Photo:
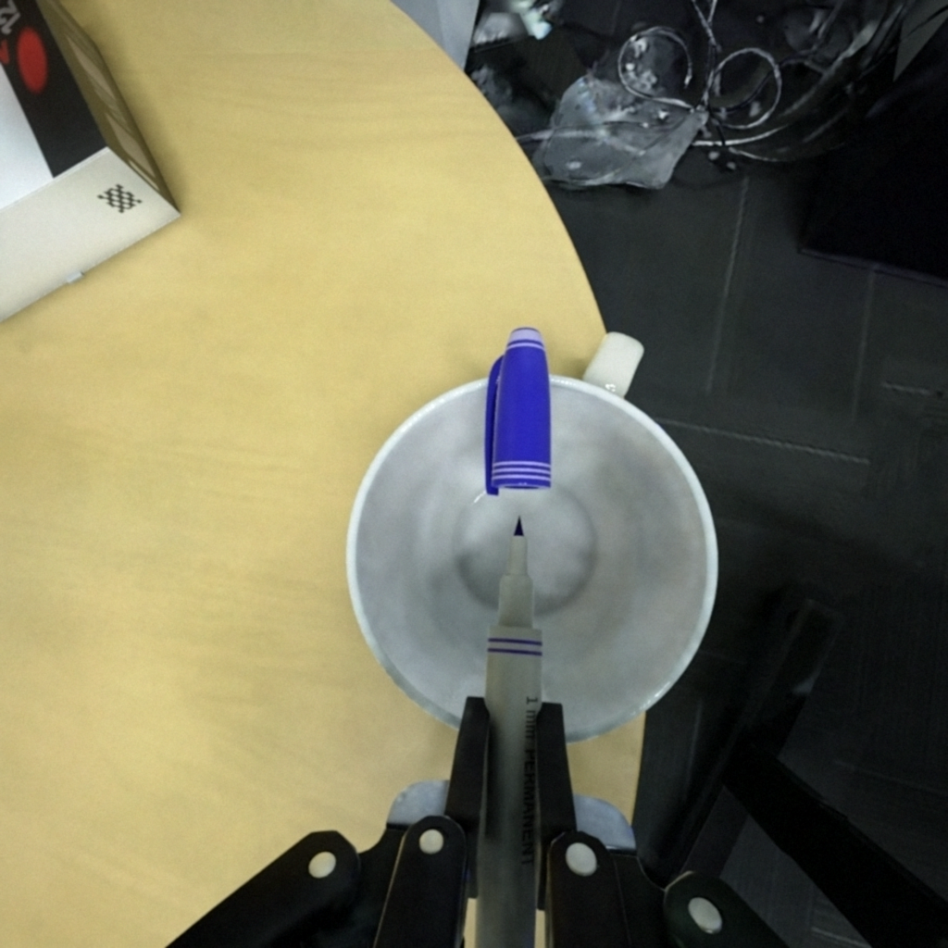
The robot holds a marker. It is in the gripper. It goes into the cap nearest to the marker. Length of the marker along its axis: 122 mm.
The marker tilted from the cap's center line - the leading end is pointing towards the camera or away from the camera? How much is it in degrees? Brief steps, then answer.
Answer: If it were straight, the marker would be seen about 88° from end-on
It's seen about 72° from end-on
Its tail end leans 88 - 72 = 16° towards the camera, so its leading end points away from the camera
Final answer: 16 degrees away

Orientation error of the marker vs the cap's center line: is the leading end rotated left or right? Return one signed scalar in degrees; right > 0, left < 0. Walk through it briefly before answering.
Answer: Leading end at [519, 513]
50 mm back along its center line: [513, 685]
If it were straight, that would be at [515, 677]
The difference has a component of 1.4 px left
At about 3.44 px/mm, that's 1.4 / 3.44 = 0.4 mm
Its tail end leans asin(0.4 / 50) = 0° that way
Final answer: 0

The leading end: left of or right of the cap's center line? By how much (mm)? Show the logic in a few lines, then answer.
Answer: Leading end at [519, 513], cap at [521, 487]
Gap along the axis ≈ 7.9 mm
Pushed straight in, it lands at [520, 489]
Its miss has a component of 1.0 px left
Scale that way ≈ 3.19 px/mm
Offset = 1.0 / 3.19 = 0.3 mm
Final answer: 0.3 mm left
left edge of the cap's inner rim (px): [503, 486]
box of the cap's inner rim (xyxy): [503, 485, 539, 489]
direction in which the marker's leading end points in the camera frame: [0.07, -0.92, 0.38]
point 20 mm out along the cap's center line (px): [519, 553]
